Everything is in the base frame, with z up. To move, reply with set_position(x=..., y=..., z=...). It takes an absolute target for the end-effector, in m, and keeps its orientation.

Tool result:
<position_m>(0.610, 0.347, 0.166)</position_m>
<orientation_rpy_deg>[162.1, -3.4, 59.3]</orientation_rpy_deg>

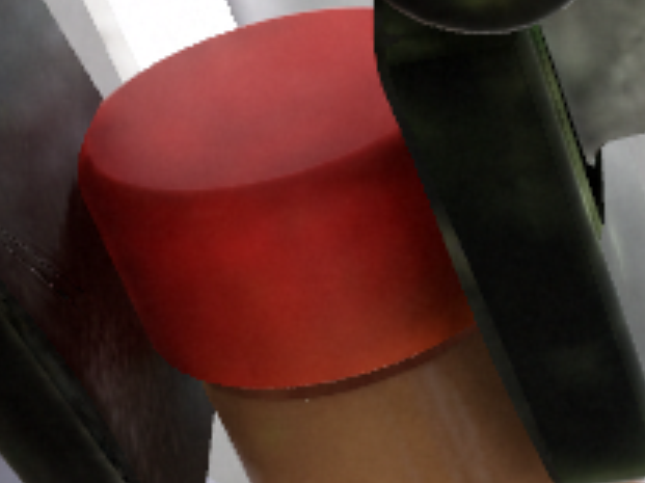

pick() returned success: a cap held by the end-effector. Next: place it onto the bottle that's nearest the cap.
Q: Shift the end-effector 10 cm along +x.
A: set_position(x=0.710, y=0.347, z=0.166)
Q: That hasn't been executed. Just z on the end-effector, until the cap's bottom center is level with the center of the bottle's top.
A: set_position(x=0.610, y=0.347, z=0.165)
